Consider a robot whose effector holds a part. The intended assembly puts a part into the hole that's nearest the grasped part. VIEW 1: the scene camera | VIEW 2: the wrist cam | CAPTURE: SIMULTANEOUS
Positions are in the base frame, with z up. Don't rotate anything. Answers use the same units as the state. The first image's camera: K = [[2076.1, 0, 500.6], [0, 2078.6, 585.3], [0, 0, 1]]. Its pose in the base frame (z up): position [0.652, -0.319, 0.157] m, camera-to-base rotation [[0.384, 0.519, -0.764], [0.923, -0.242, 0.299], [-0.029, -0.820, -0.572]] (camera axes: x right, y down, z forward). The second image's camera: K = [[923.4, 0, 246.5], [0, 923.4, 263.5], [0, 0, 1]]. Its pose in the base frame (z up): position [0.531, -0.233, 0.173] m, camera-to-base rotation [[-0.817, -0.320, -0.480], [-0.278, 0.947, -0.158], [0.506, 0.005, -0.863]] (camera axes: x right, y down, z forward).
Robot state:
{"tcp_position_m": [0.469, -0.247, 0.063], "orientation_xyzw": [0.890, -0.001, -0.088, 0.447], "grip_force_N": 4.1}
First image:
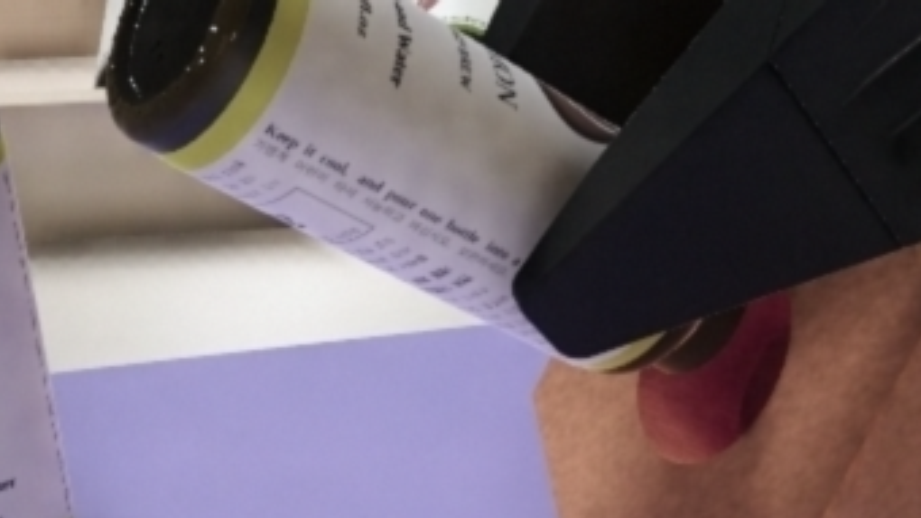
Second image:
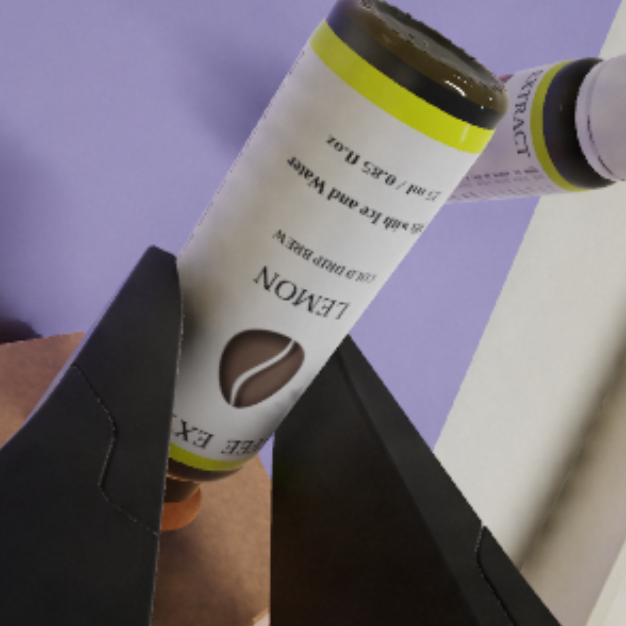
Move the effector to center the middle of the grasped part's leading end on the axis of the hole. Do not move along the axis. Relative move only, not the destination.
[0.000, -0.003, -0.004]
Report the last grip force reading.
4.1 N
